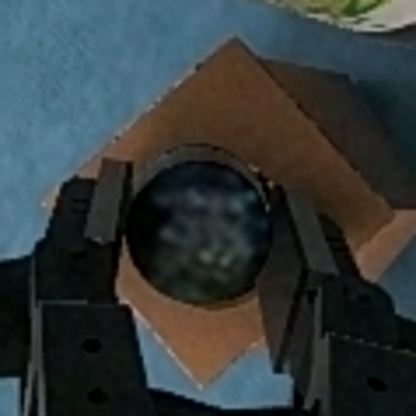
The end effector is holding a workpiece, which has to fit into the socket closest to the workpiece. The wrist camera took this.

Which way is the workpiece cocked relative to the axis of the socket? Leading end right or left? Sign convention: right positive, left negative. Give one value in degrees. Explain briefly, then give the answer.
Leading end at [195, 210]
20 mm back along its center line: [199, 238]
If it were straight, that would be at [194, 212]
The difference has a component of 4.5 px right
At about 5.16 px/mm, that's 4.5 / 5.16 = 0.9 mm
Its back end leans asin(0.9 / 20) = 3° that way, so its leading end points left
So: -3

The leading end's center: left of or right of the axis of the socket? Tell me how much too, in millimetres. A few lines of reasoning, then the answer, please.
Leading end at [195, 210], socket at [214, 232]
Gap along the axis ≈ 5.5 mm
Pushed straight in, it lands at [196, 209]
Its miss has a component of 18.6 px left
Scale that way ≈ 4.45 px/mm
Offset = 18.6 / 4.45 = 4.2 mm
So: left, 4.2 mm

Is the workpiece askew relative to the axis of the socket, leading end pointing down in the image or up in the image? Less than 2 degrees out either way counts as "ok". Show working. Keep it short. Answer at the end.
Leading end at [195, 210]
20 mm back along its center line: [199, 238]
If it were straight, that would be at [194, 212]
The difference has a component of 26.0 px down in the image
At about 5.18 px/mm, that's 26.0 / 5.18 = 5.0 mm
Its back end leans asin(5.0 / 20) = 14° that way, so its leading end points up in the image
So: up

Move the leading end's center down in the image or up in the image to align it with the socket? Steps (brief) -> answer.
Leading end at [195, 210], socket at [214, 232]
Gap along the axis ≈ 5.5 mm
Pushed straight in, it lands at [196, 209]
Its miss has a component of 22.8 px up in the image
Scale that way ≈ 4.46 px/mm
Offset = 22.8 / 4.46 = 5.1 mm
So: down
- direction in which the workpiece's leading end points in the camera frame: [-0.03, -0.19, 0.98]
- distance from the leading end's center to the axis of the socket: 6.6 mm
